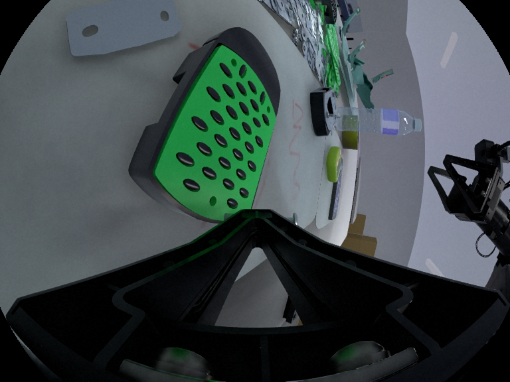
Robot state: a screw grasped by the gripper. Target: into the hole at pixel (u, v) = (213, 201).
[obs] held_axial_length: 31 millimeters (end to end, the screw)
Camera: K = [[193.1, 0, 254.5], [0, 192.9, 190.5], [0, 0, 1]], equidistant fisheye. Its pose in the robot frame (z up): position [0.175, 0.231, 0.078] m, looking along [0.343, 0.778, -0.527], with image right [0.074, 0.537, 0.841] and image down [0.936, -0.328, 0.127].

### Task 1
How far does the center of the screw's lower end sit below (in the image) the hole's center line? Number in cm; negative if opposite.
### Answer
0.55
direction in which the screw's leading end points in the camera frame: [-0.99, -0.05, 0.13]
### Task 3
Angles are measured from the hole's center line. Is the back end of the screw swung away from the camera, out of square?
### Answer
Yes
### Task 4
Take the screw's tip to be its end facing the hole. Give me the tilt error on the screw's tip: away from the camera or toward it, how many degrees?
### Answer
Toward the camera, 23.0°
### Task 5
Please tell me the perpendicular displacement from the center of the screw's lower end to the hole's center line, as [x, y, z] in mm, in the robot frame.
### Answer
[-7.5, -1.5, 0.0]
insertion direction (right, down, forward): [-0.84, -0.13, 0.53]
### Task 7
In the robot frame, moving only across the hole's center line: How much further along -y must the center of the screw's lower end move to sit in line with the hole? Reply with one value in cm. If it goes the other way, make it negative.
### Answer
0.15
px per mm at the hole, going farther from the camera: 1.6
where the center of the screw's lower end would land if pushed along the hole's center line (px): (218, 215)
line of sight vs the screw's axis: 74.0°
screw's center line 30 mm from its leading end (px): (295, 222)
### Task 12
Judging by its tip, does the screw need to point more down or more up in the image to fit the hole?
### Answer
up
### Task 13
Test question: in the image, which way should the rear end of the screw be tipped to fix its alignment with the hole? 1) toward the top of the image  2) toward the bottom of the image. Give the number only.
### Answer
2
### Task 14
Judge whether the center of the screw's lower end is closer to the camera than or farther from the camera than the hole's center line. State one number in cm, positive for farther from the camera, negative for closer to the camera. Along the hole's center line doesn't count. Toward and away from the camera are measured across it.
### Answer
0.54
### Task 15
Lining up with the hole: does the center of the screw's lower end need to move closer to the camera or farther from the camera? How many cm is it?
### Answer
closer, 0.54 cm
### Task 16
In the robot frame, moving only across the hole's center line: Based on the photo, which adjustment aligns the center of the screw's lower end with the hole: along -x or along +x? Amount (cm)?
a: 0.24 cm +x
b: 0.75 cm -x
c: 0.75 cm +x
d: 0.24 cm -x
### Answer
b
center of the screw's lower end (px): (225, 217)
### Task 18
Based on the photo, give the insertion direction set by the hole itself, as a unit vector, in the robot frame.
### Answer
[0.00, 0.00, -1.00]
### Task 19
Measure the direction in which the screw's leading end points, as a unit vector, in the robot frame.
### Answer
[-0.08, -0.41, -0.91]
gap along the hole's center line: 0.42 cm
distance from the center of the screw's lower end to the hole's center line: 0.77 cm
